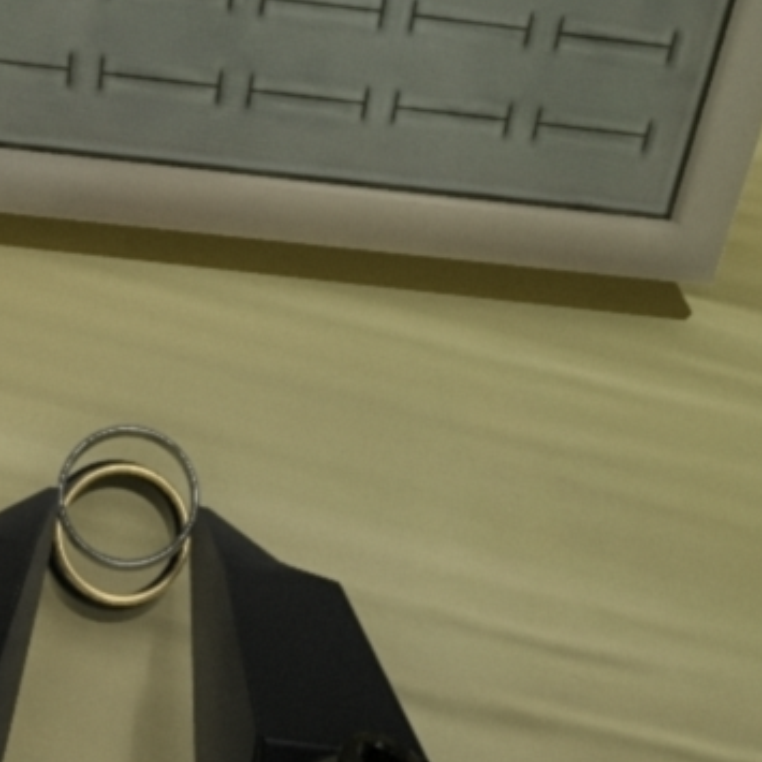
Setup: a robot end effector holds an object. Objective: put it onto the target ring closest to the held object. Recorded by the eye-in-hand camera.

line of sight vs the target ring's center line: 21°
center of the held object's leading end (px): (127, 497)
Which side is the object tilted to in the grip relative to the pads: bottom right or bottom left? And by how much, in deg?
Hard to tell from this view: somewhere between 11° left and 20° right. A closer look or another angle would help.
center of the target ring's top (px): (123, 527)
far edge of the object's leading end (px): (141, 433)
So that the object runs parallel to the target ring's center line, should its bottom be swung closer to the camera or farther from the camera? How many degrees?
closer, 1°
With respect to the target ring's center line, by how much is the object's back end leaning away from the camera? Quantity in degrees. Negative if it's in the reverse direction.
-1
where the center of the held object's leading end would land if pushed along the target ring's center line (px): (122, 520)
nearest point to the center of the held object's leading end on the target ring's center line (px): (129, 504)
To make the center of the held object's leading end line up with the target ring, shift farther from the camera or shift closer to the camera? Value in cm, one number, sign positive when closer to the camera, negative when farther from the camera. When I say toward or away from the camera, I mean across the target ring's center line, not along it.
0.1
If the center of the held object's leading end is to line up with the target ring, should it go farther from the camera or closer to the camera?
closer
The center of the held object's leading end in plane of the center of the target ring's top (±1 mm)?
no
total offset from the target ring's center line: 0.1 cm
